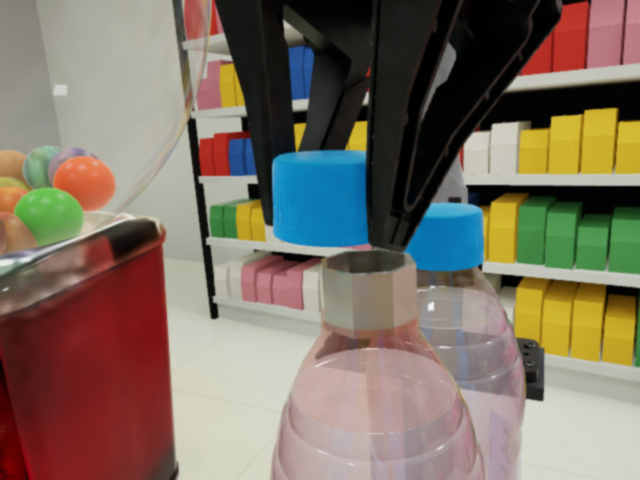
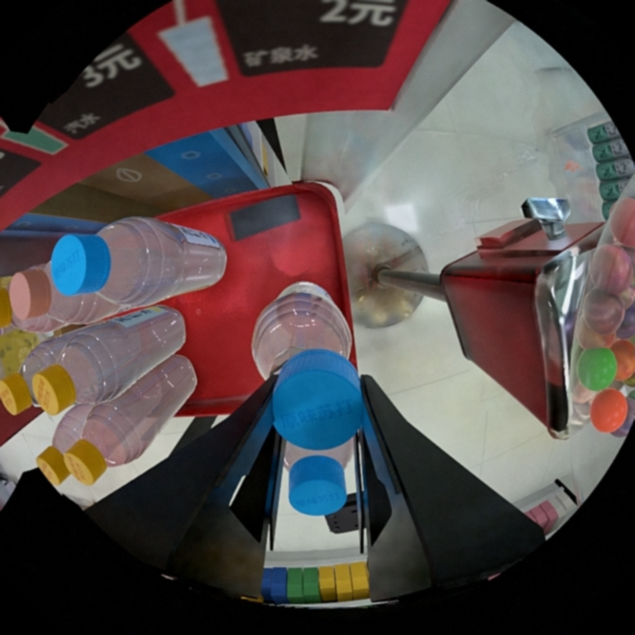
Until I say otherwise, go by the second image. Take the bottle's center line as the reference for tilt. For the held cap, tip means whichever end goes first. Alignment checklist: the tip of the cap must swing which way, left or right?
left

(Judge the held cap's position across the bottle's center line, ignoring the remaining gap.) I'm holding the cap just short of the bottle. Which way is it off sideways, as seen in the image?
Right.

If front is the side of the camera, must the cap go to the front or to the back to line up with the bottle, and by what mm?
To the back, 3.5 mm.

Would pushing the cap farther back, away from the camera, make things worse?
No

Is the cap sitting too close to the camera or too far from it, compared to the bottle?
Too close
